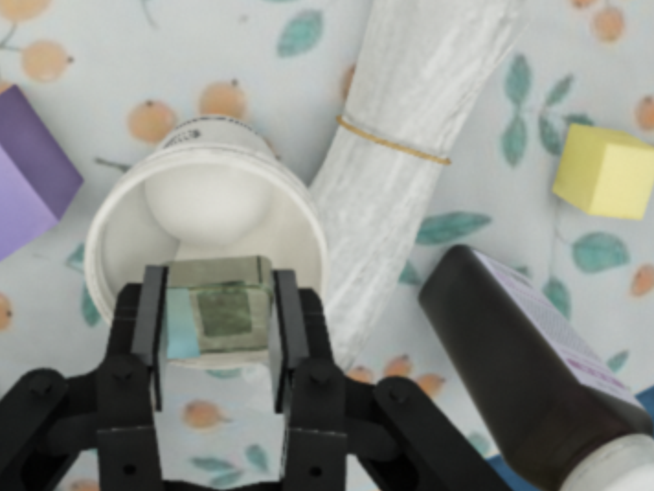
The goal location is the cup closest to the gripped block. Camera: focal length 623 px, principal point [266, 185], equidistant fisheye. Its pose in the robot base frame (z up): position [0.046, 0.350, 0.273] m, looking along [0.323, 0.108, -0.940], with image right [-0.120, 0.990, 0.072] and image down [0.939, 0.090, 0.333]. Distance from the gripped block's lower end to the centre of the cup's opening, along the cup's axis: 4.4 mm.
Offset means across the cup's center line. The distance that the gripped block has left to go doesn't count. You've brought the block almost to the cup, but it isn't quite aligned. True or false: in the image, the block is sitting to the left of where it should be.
False
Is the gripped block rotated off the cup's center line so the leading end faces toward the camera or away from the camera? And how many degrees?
10° toward
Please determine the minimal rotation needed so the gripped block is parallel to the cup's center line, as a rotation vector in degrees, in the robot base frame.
[0, -10, 0]
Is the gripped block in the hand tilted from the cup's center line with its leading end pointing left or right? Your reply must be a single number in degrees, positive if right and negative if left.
1
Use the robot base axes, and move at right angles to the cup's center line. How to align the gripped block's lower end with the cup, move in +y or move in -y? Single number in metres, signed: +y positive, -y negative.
-0.0035
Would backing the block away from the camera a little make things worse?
Yes
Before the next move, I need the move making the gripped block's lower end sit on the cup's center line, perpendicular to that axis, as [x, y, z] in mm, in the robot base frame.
[-3.1, -3.5, 0.0]
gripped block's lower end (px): [218, 291]
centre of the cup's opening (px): [207, 274]
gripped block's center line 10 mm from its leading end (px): [218, 312]
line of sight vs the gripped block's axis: 39°
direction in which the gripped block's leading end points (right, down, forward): [-0.05, -0.49, 0.87]
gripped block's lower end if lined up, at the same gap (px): [207, 281]
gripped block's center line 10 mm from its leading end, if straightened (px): [218, 308]
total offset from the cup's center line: 0.0046 m
